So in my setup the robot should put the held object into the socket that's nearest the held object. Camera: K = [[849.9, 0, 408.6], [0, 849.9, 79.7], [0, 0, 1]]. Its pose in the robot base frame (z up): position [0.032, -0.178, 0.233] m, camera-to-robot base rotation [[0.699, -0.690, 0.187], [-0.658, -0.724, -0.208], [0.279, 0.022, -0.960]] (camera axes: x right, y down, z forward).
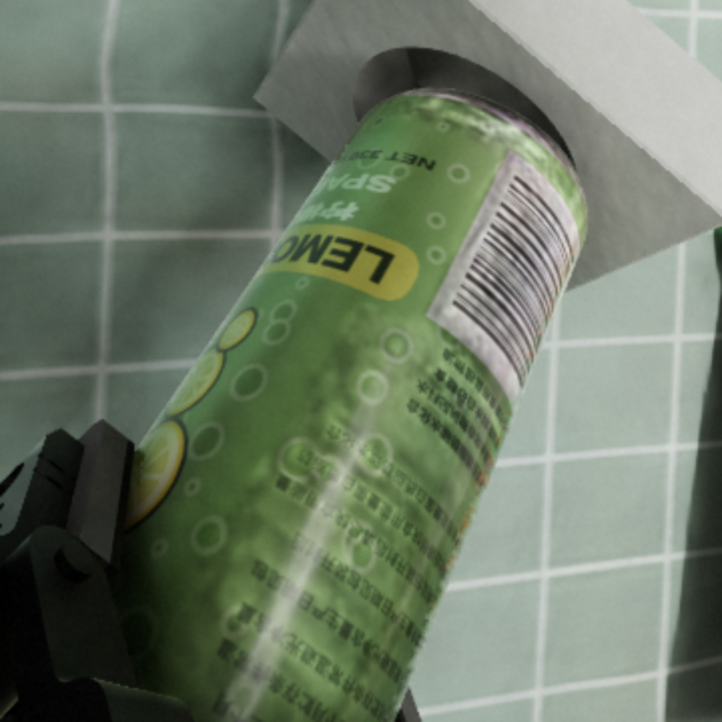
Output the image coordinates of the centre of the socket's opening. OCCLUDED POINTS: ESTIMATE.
(459, 147)
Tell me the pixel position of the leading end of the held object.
(475, 169)
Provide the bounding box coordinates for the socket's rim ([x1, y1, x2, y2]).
[353, 47, 578, 236]
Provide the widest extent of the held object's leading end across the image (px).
231 px
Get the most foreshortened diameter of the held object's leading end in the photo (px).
133 px
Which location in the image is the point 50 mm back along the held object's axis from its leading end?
(377, 355)
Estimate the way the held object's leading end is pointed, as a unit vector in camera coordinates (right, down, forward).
[0.43, -0.66, 0.62]
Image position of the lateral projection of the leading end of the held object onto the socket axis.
(454, 155)
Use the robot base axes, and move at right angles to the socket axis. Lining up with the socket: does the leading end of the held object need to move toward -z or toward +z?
-z
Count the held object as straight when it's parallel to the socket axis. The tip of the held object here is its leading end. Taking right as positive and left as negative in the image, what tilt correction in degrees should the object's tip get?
4°
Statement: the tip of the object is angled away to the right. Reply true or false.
false
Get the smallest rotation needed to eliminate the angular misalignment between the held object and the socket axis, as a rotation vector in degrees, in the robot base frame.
[-2, -3, -3]
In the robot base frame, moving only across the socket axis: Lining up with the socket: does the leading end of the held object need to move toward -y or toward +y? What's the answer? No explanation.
+y
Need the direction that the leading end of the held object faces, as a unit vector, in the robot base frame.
[0.87, 0.06, -0.49]
